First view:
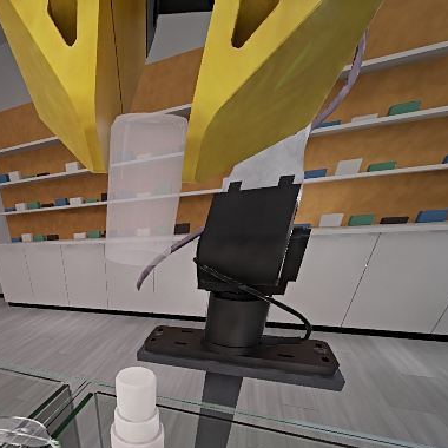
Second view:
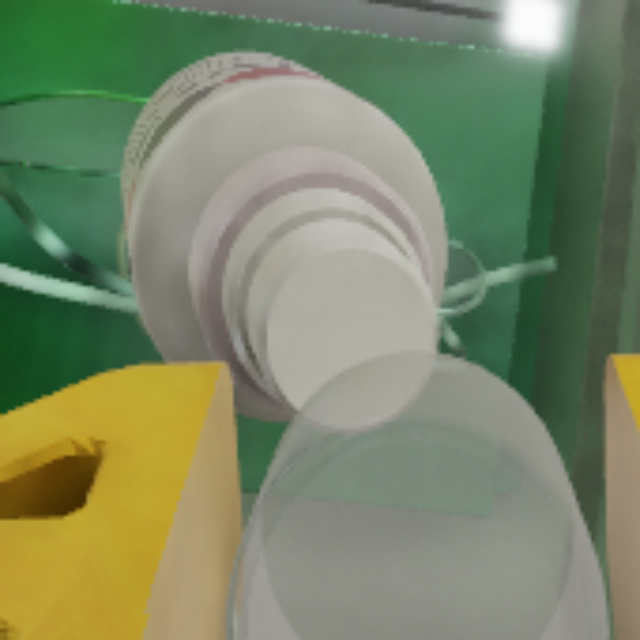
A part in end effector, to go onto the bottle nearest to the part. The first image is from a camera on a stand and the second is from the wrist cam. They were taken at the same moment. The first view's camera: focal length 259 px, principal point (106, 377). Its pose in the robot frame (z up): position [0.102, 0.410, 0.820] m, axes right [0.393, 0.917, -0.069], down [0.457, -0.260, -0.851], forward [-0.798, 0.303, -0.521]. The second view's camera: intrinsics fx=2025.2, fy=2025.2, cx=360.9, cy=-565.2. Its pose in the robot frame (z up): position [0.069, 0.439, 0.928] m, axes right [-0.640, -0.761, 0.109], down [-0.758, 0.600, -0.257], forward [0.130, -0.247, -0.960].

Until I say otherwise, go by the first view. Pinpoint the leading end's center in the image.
(136, 256)
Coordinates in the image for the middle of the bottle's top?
(135, 375)
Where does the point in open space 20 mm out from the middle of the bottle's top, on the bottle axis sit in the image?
(135, 312)
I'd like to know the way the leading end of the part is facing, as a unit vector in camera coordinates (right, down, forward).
[-0.04, 0.79, 0.61]
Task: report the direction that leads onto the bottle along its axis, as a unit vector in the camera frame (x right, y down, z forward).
[0.07, 0.85, 0.52]
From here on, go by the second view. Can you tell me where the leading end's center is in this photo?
(417, 522)
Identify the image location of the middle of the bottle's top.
(349, 337)
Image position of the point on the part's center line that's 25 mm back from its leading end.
(416, 629)
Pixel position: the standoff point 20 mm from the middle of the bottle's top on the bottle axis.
(384, 395)
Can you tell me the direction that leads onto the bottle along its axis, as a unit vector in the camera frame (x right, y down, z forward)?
[-0.11, 0.26, 0.96]
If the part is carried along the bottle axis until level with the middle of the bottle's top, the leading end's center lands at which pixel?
(350, 395)
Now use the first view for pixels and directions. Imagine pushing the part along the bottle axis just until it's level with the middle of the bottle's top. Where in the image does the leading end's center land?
(137, 369)
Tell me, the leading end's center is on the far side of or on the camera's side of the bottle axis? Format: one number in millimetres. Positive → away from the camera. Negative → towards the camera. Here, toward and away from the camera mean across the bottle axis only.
4
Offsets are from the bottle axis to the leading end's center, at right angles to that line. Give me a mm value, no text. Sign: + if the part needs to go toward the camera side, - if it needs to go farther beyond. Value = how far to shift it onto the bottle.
4
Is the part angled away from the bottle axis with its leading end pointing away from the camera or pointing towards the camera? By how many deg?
away, 5.9 degrees
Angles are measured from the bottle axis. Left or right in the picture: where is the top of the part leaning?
Right
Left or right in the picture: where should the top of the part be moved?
Left
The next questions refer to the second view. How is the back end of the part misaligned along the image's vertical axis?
Tilted up
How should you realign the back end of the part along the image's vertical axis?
Tilt it down
